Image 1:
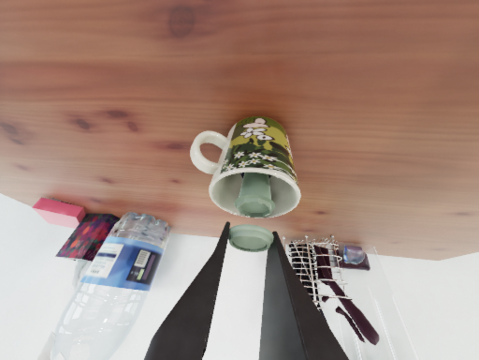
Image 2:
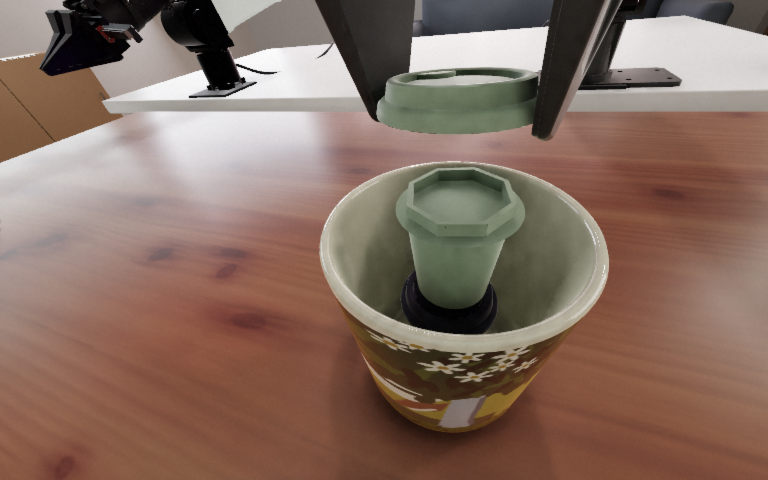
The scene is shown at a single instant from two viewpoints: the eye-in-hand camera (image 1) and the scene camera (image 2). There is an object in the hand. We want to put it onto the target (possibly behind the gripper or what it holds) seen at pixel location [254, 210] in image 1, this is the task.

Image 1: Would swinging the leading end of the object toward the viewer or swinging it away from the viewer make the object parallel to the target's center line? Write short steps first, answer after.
If it were straight, the object would be seen about 72° from end-on
It's seen about 66° from end-on
Its back end leans 72 - 66 = 6° toward the viewer, so its leading end points away from the viewer
Answer: toward
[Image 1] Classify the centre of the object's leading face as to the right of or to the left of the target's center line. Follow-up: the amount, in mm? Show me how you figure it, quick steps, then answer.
Leading end at (249, 235), target at (254, 210)
Gap along the axis ≈ 21.5 mm
Pushed straight on, it lands at (251, 210)
Its miss has a component of 2.3 px to the left
Scale that way ≈ 1.17 px/mm
Offset = 2.3 / 1.17 = 2.0 mm
Answer: 2.0 mm left
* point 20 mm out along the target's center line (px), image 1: (252, 233)
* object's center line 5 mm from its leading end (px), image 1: (249, 241)
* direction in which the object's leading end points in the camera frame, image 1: [0.11, -0.73, 0.68]
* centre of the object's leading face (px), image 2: (455, 111)
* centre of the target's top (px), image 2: (458, 192)
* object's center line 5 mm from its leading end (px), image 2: (457, 87)
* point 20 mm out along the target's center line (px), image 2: (464, 117)
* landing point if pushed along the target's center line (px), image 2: (450, 192)
